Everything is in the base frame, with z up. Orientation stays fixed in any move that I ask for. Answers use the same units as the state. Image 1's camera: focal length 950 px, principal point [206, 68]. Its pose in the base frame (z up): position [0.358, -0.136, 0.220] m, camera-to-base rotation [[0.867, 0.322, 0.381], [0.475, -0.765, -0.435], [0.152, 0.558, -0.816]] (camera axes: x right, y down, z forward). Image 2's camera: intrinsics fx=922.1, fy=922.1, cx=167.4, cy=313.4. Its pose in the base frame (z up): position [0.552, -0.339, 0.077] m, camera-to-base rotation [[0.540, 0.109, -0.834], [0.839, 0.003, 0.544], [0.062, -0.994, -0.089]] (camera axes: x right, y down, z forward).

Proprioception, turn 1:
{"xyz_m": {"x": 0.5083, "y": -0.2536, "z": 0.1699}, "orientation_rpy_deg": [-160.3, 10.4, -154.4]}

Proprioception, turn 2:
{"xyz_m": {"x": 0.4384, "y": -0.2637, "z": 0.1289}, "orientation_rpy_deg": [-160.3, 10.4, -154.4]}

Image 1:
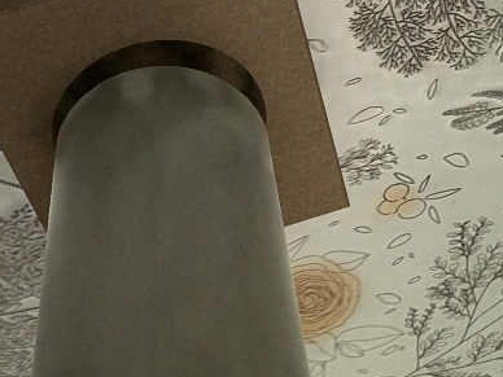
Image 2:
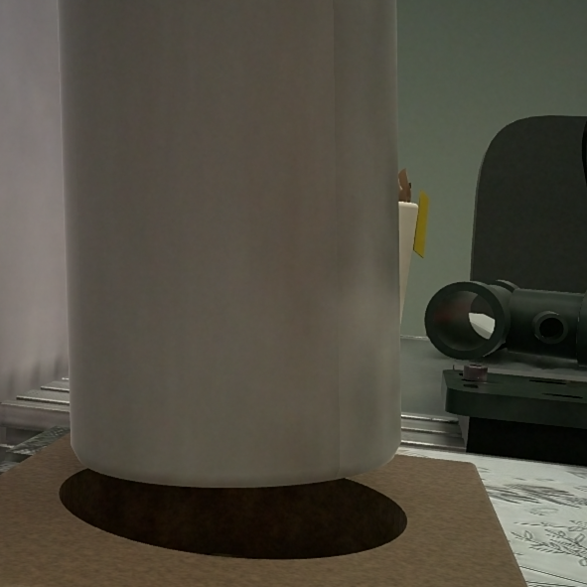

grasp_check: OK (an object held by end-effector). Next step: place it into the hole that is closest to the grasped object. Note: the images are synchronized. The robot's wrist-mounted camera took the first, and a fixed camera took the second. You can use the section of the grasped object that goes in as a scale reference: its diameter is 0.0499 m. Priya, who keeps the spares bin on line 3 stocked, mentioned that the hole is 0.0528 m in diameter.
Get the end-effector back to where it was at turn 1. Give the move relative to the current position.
{"x": 0.0699, "y": 0.0101, "z": 0.0410}

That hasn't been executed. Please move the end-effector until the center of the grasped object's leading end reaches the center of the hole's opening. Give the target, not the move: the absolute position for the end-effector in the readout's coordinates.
{"x": 0.4389, "y": -0.2640, "z": 0.1214}
